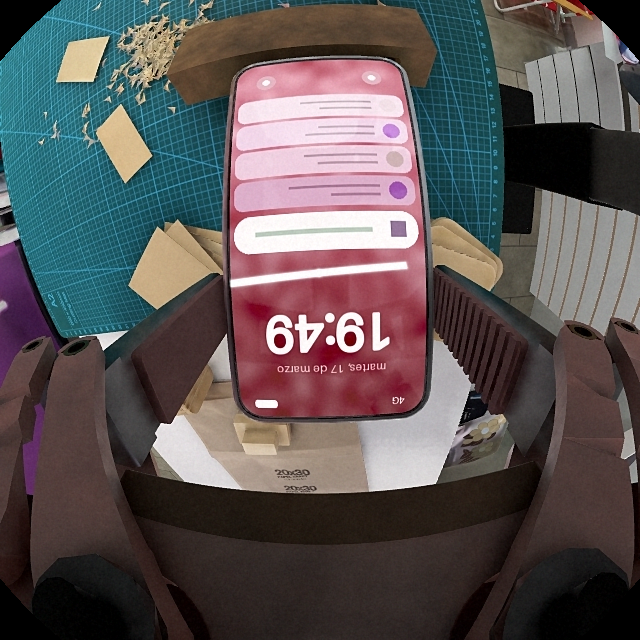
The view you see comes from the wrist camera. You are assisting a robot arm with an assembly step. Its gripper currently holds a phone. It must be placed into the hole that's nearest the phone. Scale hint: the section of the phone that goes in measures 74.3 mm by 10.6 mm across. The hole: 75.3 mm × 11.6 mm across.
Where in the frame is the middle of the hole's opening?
x=321, y=64

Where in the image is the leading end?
x=318, y=62

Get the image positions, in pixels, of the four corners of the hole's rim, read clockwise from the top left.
x=241, y=65, x=401, y=58, x=397, y=74, x=247, y=81

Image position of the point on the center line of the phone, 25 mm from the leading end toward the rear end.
x=320, y=102

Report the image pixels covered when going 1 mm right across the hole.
2.1

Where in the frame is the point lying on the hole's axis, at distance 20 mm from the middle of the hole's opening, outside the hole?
x=322, y=89

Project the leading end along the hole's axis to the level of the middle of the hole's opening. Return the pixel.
x=318, y=51

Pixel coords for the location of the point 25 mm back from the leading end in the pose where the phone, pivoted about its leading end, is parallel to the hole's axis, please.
x=319, y=96

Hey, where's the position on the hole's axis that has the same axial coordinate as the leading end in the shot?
x=321, y=76

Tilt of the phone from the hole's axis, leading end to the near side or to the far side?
Near side

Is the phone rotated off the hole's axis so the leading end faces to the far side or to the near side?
Near side

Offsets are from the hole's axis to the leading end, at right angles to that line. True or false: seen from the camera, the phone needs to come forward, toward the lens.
False

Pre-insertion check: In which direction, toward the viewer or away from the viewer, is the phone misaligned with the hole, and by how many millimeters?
Toward the viewer, 8.9 mm

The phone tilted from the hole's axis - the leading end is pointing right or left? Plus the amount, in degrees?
1 deg left

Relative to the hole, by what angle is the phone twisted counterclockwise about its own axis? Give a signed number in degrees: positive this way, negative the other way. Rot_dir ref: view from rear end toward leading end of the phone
-1

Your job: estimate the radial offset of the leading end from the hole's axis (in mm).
9.0
